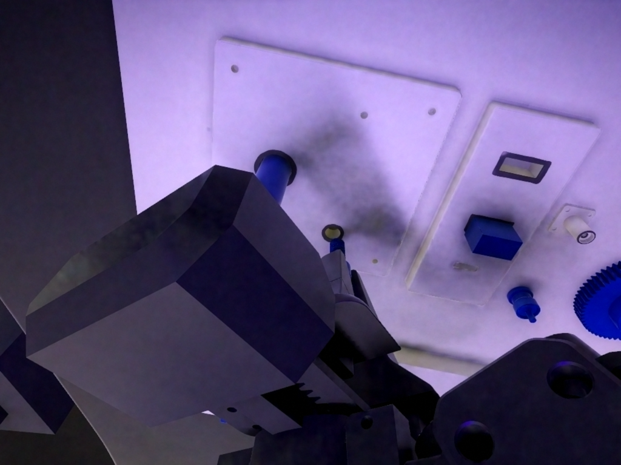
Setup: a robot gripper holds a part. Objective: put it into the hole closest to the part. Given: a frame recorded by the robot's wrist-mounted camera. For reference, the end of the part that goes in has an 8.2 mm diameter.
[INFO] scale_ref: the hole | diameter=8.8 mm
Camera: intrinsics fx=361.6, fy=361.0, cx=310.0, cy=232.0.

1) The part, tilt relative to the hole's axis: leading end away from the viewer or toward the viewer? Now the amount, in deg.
Can't tell exactly from this view: probably between 26 degrees toward and 3 degrees away. I'd look again from closer, or from another side.
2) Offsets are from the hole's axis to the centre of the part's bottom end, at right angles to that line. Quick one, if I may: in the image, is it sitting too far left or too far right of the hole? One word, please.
right
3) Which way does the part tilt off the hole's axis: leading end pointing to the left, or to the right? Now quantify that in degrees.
Can't tell exactly from this view: probably between 20 degrees left and 9 degrees right. I'd look again from closer, or from another side.
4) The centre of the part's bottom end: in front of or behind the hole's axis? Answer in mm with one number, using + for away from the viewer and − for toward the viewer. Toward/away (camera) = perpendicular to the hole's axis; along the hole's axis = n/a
2.8
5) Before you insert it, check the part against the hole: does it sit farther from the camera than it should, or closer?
Farther
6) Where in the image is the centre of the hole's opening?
(332, 233)
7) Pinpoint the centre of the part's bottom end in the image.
(337, 243)
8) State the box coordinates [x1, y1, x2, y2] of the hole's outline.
[324, 227, 340, 239]
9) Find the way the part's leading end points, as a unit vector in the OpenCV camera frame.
[0.04, -0.59, 0.80]
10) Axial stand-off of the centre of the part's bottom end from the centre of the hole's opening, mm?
5.4 mm
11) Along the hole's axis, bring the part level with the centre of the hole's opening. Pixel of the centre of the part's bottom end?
(337, 237)
